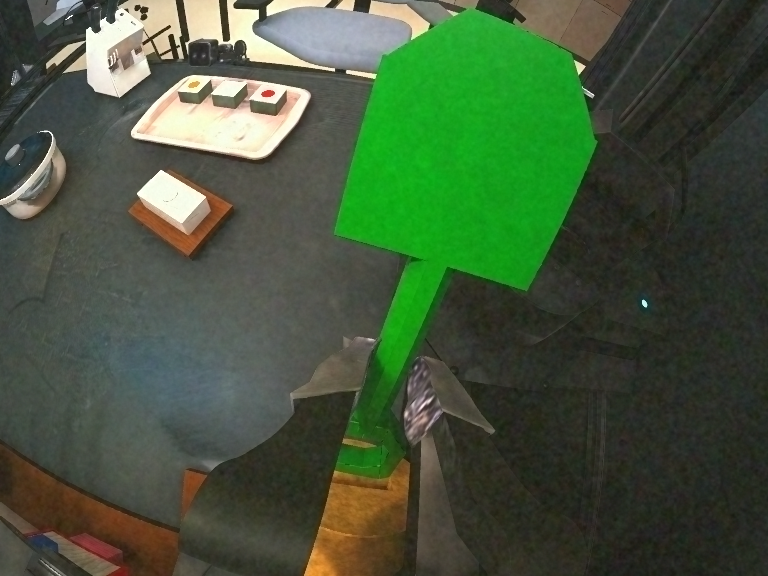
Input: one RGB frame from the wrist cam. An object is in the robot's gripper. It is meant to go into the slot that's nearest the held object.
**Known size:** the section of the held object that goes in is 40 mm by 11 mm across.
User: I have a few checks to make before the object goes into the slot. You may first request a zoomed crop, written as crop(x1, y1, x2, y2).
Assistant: crop(150, 156, 570, 576)
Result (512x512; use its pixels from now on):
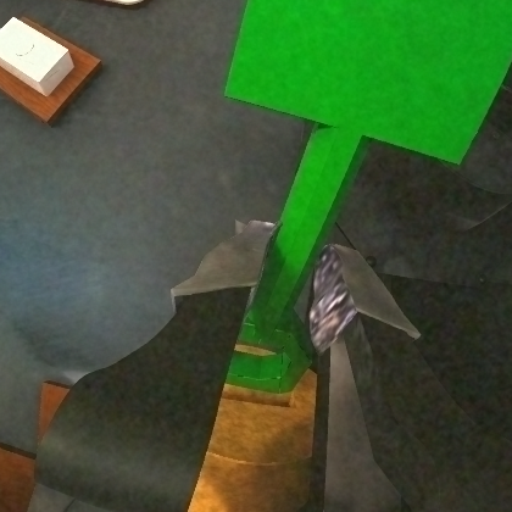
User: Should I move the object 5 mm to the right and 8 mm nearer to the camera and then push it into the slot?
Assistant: No. That move goes the wrong way. Tilt the object's tail end 6° to the left and 26° further from the camera, pivoting on its leading end. Move the object 5 mm to the right and 8 mm further from the camera. Then slide it straight in.
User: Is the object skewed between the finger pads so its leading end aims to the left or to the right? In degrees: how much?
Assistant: 0°
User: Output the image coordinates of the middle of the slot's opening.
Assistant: [247, 393]
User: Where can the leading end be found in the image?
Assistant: [240, 374]
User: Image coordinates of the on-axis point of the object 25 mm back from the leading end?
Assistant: [254, 343]
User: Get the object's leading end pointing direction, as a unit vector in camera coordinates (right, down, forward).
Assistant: [-0.27, 0.82, 0.51]
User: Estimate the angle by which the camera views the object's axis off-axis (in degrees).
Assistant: 29
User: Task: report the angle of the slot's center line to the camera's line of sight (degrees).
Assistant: 53
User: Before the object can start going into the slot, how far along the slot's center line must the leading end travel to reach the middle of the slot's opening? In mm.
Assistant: 15 mm
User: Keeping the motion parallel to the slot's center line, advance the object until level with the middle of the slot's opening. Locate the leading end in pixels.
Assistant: [233, 402]
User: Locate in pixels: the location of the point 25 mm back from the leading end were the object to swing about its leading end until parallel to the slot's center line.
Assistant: [252, 321]
